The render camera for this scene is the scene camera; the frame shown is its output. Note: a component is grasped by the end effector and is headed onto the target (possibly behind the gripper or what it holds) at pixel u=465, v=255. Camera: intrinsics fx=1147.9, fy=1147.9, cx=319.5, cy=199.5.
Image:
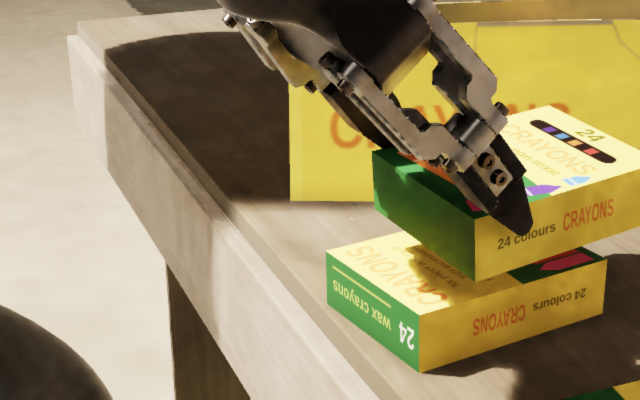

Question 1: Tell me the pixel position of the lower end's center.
(515, 214)
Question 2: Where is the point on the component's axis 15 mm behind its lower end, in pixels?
(518, 182)
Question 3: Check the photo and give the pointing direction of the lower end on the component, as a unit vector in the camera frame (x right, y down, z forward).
[0.00, 0.89, 0.46]
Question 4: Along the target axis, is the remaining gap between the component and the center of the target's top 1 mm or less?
no
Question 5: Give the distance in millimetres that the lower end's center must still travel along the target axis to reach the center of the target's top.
17.0 mm
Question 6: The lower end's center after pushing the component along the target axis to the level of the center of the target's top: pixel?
(512, 251)
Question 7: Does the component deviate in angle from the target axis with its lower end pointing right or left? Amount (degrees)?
1.5° left
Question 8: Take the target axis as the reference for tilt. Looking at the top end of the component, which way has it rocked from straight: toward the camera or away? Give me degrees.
Toward the camera, 5.2°
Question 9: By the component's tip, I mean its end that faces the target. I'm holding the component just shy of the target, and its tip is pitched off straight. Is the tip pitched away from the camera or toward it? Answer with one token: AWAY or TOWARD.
AWAY
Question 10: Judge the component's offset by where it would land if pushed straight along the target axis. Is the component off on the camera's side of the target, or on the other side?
the other side
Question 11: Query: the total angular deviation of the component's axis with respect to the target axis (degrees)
5.4
